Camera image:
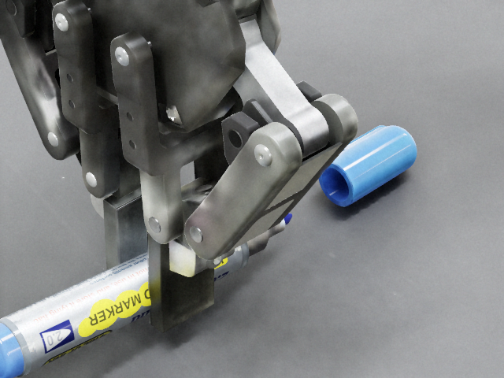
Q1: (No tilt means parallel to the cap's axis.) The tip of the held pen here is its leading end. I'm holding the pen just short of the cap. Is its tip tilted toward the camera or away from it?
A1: Away from the camera.

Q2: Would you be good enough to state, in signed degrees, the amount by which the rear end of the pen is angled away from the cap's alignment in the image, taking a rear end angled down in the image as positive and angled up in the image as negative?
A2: -5°

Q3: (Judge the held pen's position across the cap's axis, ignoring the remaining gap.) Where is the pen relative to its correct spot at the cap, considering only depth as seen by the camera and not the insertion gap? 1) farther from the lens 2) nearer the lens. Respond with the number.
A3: 2

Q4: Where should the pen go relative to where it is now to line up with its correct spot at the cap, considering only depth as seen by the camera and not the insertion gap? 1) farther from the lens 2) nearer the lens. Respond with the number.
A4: 1

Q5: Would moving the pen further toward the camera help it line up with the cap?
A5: No
